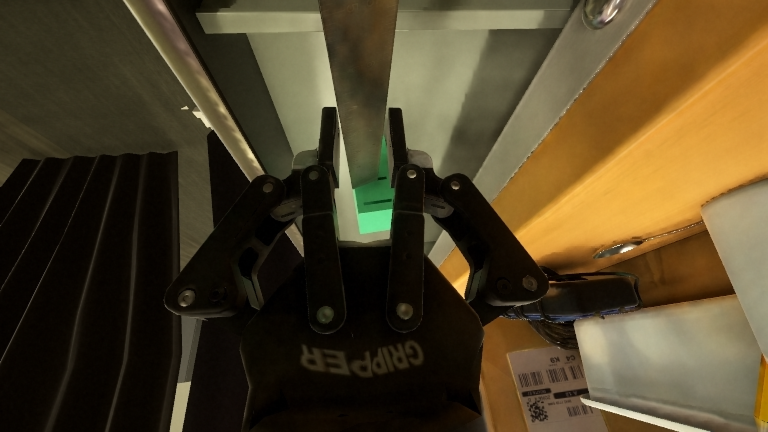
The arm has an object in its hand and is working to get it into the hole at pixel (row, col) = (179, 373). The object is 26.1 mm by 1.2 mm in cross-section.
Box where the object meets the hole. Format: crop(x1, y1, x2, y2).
crop(280, 120, 440, 280)
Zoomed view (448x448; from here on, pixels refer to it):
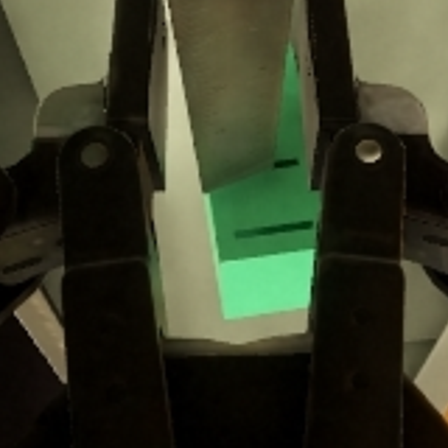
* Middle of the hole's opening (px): (261, 166)
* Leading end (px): (238, 179)
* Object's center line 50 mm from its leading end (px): (236, 123)
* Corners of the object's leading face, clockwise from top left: (202, 192), (272, 164), (273, 167), (203, 195)
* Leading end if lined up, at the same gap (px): (261, 148)
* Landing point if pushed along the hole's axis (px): (238, 197)
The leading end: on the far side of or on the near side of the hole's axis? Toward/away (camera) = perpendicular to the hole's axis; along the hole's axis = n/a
Near side
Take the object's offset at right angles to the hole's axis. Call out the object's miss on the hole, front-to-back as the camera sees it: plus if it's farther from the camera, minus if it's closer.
-13.2 mm
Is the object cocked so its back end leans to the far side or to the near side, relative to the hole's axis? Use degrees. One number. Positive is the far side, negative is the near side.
-16
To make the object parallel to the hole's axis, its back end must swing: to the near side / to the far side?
Far side
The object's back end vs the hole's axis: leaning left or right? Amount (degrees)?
0°
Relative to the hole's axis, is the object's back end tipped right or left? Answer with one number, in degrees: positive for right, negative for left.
0
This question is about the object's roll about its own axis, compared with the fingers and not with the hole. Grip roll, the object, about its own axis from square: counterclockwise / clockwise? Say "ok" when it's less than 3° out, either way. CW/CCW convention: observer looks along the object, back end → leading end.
Counterclockwise
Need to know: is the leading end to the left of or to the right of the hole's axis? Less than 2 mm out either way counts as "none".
Left
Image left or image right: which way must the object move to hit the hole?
Image right
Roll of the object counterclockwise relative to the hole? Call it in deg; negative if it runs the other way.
13
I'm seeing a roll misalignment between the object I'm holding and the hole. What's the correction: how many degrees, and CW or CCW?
13° CW
